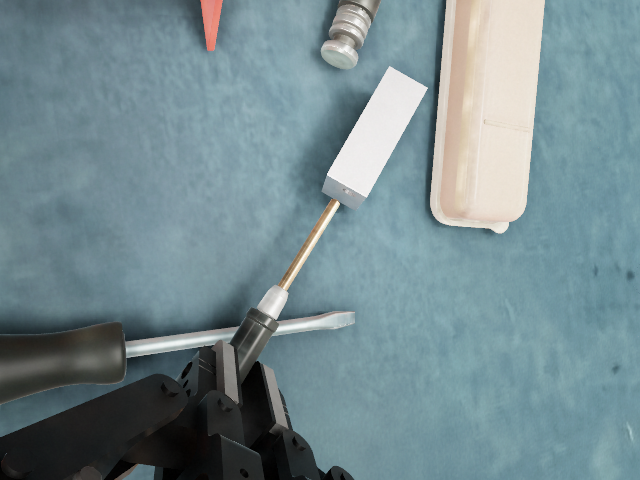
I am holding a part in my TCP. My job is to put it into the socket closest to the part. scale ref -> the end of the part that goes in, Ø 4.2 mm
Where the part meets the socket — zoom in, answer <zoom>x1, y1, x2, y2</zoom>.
<zoom>300, 170, 400, 270</zoom>
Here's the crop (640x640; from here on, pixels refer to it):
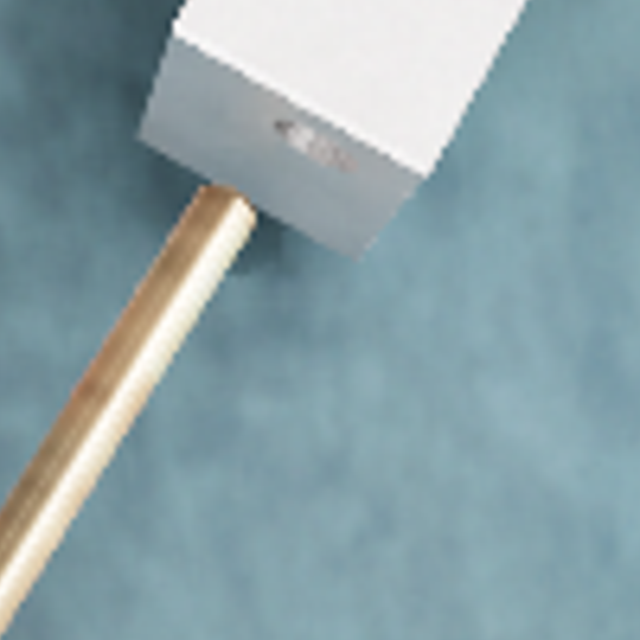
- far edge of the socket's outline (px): (309, 156)
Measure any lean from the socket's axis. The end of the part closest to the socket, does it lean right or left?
It leans right.
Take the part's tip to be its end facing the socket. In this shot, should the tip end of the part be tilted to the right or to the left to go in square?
It should be tilted to the left.
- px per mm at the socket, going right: 15.4
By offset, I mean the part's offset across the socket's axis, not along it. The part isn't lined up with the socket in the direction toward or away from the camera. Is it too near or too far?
Too far
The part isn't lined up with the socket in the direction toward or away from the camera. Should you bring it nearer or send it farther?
Nearer
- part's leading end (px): (235, 191)
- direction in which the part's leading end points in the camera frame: [0.51, -0.83, 0.24]
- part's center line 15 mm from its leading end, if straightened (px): (125, 386)
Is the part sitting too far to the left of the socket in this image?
Yes
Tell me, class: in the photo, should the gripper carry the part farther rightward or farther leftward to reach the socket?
It should carry it farther rightward.
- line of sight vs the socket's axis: 75°
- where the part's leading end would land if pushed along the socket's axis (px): (265, 139)
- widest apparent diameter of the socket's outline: 96 px
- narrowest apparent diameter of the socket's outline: 25 px
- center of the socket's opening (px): (316, 146)
